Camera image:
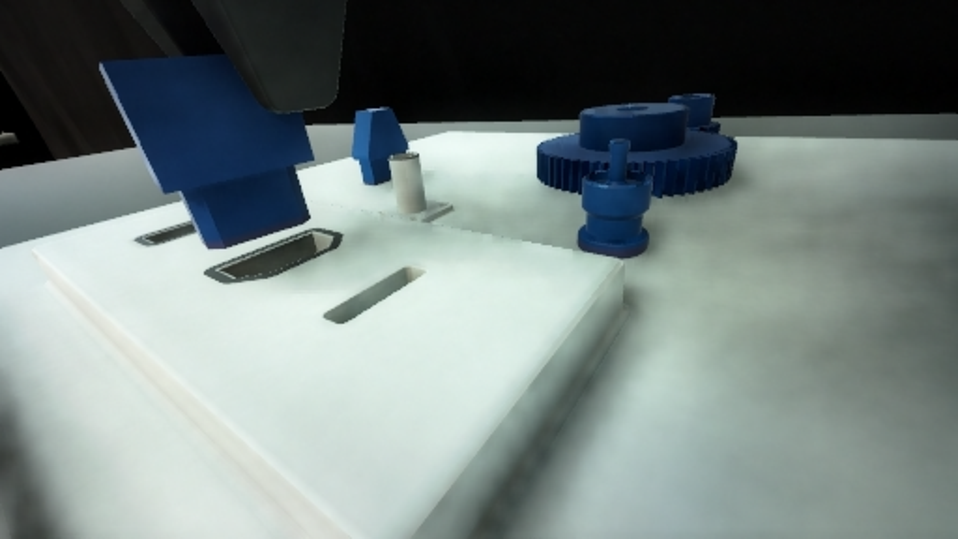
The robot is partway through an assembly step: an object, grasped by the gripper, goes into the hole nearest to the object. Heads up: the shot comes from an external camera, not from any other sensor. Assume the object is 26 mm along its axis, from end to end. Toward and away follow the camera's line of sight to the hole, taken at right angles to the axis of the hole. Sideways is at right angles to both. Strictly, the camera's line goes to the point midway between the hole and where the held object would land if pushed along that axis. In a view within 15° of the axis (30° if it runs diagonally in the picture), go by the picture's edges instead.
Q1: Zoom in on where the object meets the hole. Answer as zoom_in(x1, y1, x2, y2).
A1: zoom_in(120, 0, 450, 330)
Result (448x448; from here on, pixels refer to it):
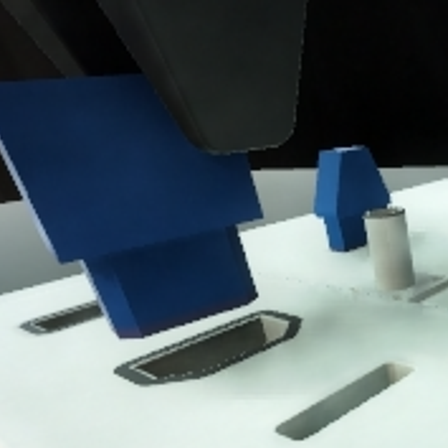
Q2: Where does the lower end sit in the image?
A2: (189, 313)
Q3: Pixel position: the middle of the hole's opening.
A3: (222, 344)
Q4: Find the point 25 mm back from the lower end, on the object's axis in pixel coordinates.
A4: (106, 93)
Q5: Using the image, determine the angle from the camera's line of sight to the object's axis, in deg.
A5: 74.0°
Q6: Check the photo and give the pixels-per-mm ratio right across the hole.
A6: 8.1
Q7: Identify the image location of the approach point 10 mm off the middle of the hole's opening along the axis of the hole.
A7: (198, 273)
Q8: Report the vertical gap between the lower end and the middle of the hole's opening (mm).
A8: 5.5 mm
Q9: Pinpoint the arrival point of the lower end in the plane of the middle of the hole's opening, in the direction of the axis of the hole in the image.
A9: (203, 352)
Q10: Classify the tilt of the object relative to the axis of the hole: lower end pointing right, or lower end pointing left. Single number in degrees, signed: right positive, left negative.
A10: 1.1
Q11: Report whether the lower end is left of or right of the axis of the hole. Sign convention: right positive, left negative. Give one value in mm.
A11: -2.5
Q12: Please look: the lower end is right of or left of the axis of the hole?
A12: Left
